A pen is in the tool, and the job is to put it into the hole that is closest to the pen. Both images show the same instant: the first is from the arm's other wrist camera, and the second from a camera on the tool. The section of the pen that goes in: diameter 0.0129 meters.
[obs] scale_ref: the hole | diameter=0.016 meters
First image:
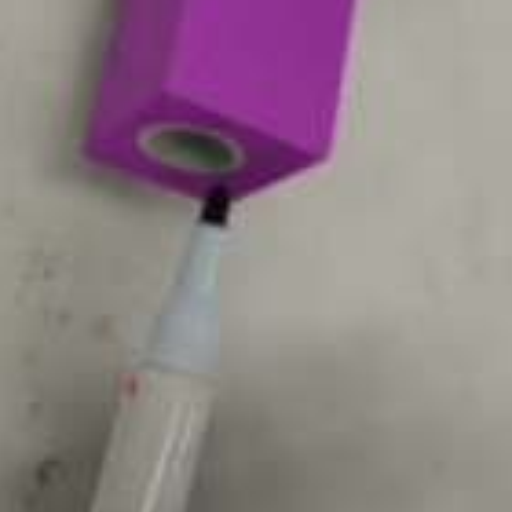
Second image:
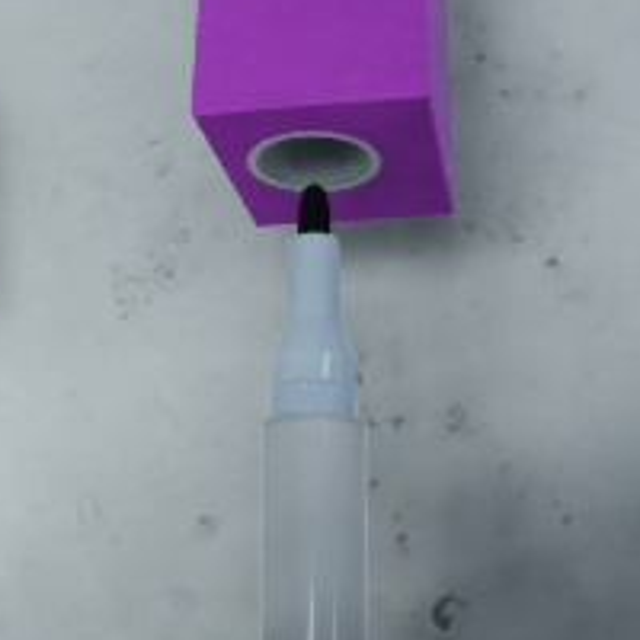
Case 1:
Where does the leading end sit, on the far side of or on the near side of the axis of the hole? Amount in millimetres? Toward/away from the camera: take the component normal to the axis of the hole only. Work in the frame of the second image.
near side, 10.7 mm

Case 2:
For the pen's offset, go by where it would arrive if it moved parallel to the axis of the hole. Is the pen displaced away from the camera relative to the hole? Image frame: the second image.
No

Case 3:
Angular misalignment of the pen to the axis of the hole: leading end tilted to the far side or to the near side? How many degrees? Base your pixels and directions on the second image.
near side, 6°

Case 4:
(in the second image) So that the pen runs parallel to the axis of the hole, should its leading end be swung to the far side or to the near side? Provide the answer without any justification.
far side
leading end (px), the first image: (222, 184)
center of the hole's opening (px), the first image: (190, 149)
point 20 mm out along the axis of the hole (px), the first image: (168, 258)
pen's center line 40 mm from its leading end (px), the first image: (159, 429)
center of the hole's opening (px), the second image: (313, 163)
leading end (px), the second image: (314, 184)
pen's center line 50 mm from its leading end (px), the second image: (313, 575)
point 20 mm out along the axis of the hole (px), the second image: (311, 295)
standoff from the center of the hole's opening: 8.6 mm
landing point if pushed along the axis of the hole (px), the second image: (315, 126)
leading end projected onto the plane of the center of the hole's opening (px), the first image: (231, 136)
